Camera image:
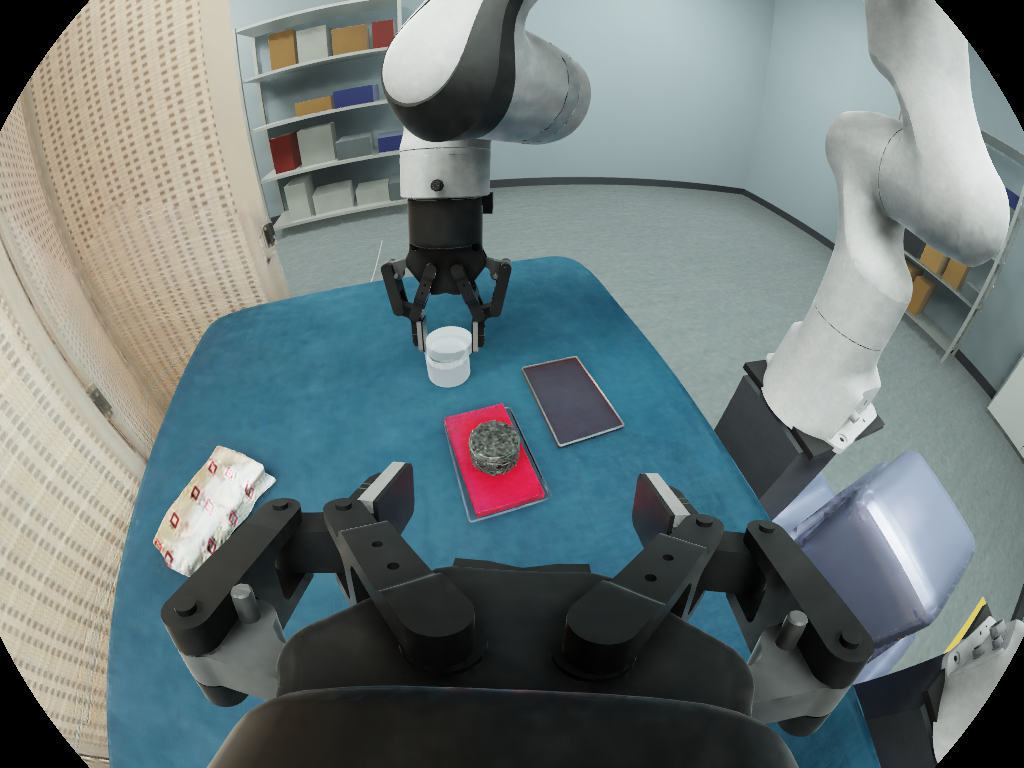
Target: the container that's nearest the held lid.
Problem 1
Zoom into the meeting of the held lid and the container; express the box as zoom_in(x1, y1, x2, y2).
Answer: zoom_in(390, 300, 490, 400)
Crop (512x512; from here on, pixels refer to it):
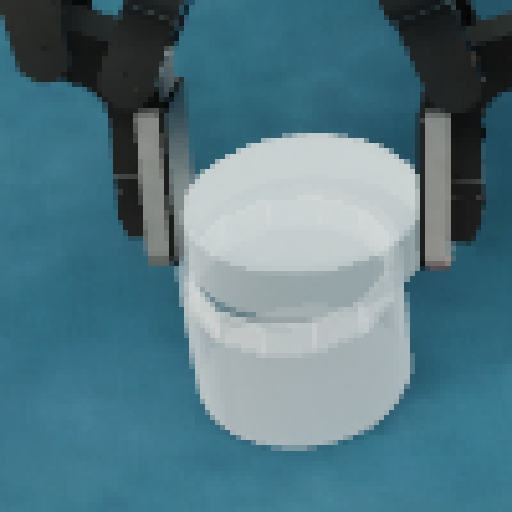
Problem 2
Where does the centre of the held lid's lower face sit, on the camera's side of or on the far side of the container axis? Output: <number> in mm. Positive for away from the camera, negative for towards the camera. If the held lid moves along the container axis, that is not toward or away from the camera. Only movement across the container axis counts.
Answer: -1.1
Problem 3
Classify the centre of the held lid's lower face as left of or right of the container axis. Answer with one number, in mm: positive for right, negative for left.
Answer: 4.2
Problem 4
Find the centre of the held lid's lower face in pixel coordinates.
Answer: (306, 244)
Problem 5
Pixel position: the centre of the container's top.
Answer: (289, 260)
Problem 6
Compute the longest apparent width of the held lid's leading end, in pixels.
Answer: 239 px
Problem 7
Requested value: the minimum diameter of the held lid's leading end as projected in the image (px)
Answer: 142 px
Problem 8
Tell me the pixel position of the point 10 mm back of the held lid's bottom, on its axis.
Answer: (303, 208)
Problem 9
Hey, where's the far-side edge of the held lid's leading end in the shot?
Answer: (298, 177)
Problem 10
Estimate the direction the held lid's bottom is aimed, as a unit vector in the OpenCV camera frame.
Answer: [-0.03, 0.75, 0.66]
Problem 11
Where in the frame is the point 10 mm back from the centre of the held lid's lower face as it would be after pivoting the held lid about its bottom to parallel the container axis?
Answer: (302, 209)
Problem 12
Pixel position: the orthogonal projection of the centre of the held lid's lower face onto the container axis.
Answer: (287, 243)
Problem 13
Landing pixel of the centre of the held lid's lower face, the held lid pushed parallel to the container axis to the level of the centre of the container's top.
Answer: (308, 260)
